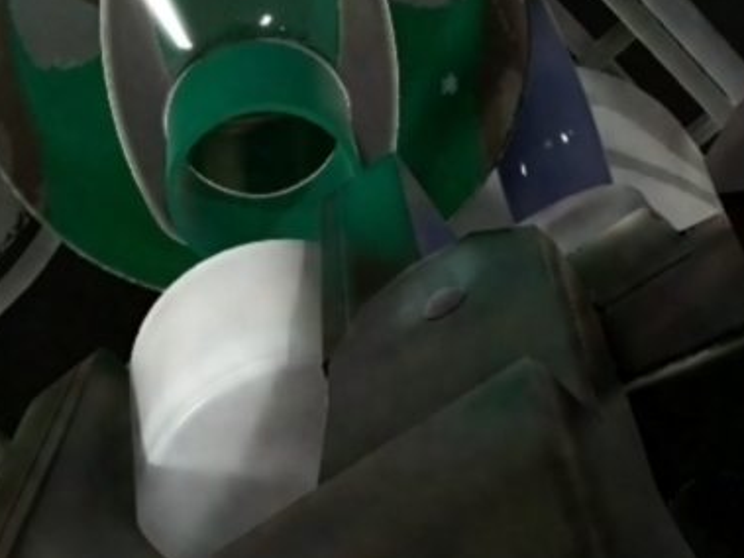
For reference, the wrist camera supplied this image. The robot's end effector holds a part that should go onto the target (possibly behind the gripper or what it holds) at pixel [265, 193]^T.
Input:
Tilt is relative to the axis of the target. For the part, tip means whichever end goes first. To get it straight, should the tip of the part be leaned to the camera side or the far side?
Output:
Lean it 6° to the camera side.
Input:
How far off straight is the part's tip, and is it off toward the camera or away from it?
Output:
6°, away from the camera
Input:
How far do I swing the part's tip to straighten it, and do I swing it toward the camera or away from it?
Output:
6°, toward the camera
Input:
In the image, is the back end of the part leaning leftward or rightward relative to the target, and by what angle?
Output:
Rightward, 4°
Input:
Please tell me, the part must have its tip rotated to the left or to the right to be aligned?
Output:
To the right.
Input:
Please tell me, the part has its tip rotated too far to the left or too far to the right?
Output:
Too far to the left.
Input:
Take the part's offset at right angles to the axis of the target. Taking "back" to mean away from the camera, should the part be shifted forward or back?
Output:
back
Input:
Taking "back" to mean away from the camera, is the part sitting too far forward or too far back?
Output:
too far forward
